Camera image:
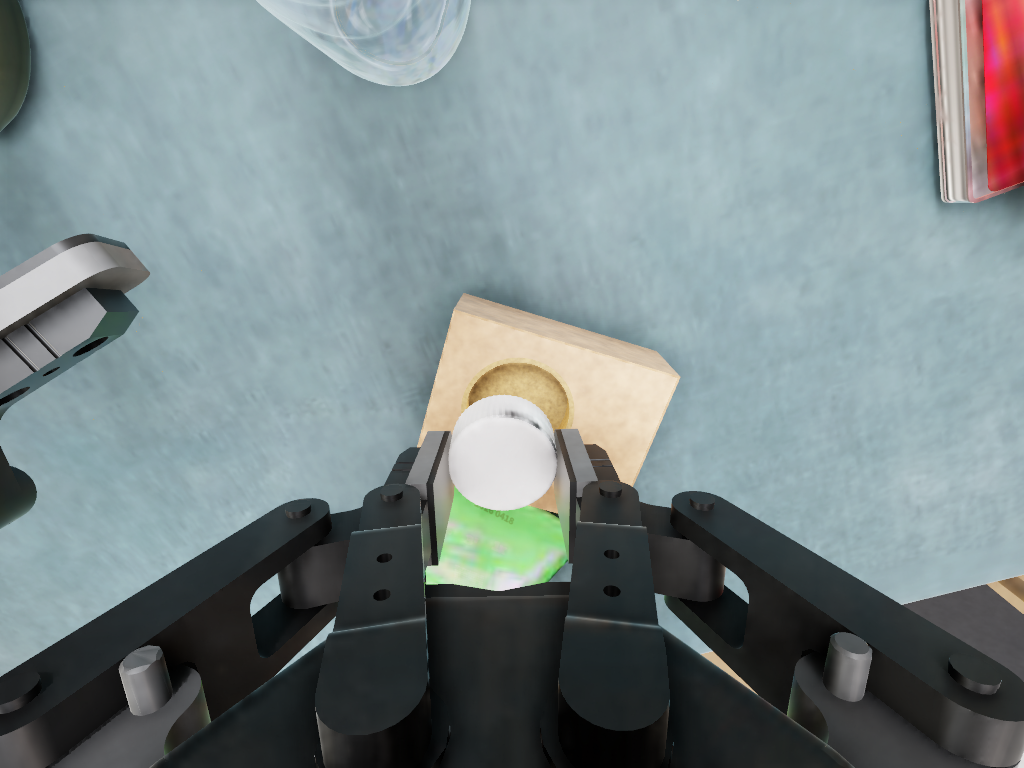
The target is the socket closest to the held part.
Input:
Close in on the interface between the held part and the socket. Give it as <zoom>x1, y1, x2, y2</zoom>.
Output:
<zoom>390, 320, 620, 550</zoom>
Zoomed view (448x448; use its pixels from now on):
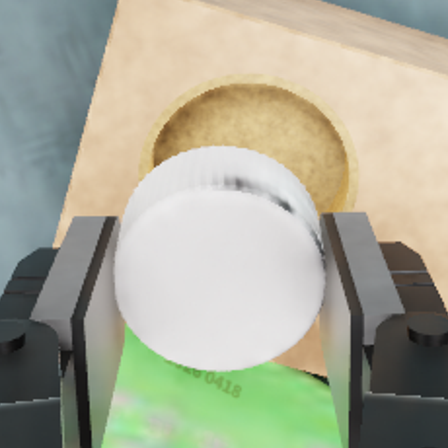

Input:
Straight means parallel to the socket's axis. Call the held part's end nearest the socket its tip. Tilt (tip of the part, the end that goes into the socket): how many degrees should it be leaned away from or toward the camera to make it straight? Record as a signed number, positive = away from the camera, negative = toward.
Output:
3°

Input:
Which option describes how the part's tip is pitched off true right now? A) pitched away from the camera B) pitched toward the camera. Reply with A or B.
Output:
B

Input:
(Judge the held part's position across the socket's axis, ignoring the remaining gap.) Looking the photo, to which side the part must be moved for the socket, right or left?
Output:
Right

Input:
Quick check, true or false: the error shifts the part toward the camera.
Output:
True

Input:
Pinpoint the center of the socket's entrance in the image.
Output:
(248, 179)

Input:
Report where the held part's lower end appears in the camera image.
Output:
(220, 232)

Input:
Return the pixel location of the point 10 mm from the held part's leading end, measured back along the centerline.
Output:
(220, 264)

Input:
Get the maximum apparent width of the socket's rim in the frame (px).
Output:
201

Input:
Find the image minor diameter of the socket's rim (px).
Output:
185

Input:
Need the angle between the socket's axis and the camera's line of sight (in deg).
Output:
22

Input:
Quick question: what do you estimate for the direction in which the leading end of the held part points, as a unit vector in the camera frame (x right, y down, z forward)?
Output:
[-0.01, -0.39, 0.92]

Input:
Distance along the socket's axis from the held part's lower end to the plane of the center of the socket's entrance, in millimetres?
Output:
26.7 mm

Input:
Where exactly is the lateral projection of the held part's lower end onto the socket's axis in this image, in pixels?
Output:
(248, 242)

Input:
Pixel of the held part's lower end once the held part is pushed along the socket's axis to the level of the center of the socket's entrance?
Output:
(224, 170)
